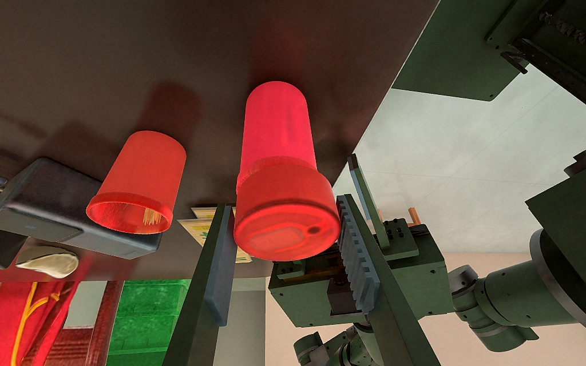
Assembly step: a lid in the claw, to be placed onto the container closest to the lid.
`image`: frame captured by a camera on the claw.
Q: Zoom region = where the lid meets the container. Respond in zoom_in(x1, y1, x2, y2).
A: zoom_in(210, 100, 380, 270)
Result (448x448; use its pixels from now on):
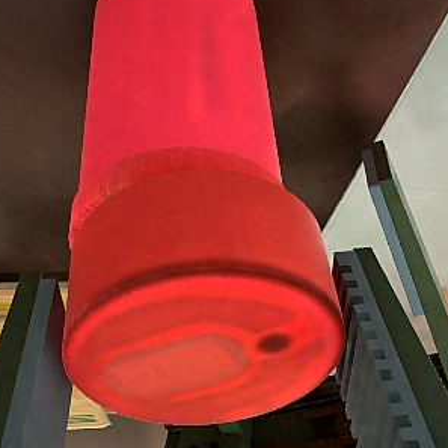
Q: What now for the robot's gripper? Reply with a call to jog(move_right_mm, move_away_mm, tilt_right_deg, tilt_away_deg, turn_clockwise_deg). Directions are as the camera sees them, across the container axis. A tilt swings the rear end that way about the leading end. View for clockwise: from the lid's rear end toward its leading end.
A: jog(-3.1, 2.1, -1, 9, 0)
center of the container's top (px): (183,247)
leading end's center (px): (199,265)
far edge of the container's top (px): (186,300)
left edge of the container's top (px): (69,252)
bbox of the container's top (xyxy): [67, 175, 294, 300]
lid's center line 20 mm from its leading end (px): (205,348)
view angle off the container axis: 57°
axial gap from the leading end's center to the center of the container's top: 5.9 mm
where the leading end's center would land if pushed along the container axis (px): (197,241)
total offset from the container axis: 3.8 mm
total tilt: 9°
